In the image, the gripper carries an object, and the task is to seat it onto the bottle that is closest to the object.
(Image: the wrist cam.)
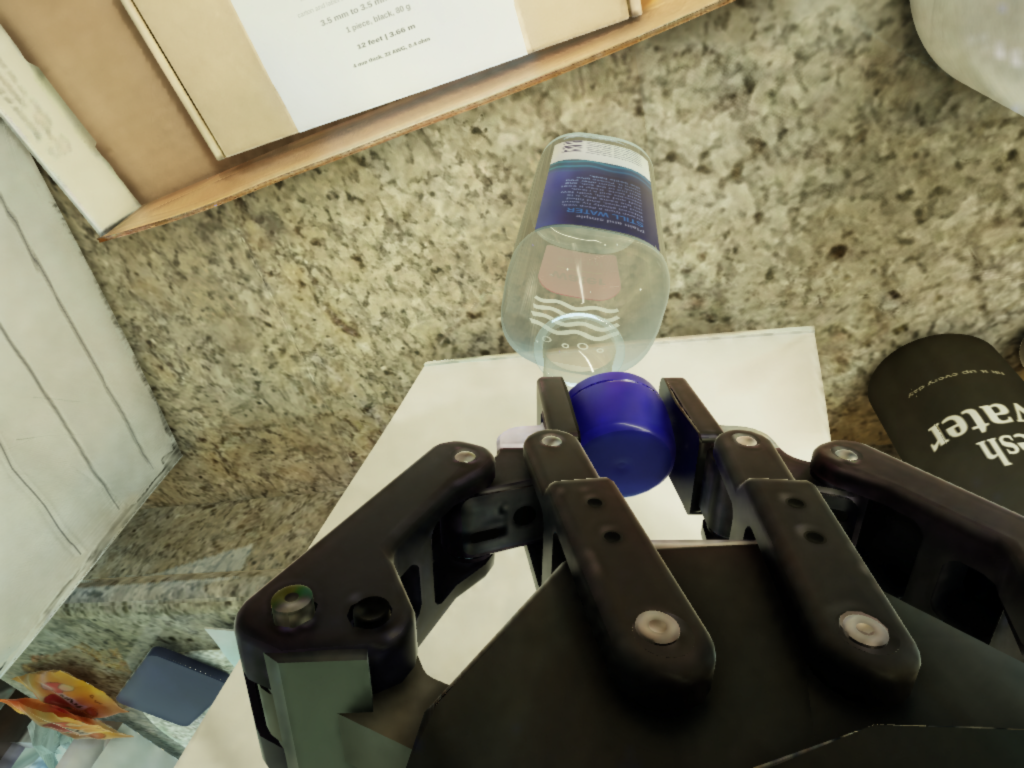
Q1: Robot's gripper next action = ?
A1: Tilt the object's rear end 8 degrees left, pivoting on its leading end. Shift the object 10.5 mm left and 15.2 mm away from the camera. Then push it straight on.

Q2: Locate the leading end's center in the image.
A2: (609, 408)

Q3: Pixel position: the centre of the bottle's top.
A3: (576, 383)

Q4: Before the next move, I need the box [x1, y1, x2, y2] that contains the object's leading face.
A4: [559, 369, 660, 444]

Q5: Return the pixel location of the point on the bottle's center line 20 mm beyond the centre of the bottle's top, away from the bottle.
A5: (573, 423)

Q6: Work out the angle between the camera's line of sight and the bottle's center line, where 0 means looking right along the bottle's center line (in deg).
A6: 39 degrees

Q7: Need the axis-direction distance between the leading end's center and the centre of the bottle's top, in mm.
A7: 29.7 mm

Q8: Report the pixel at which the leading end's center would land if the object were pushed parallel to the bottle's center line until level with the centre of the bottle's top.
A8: (609, 348)
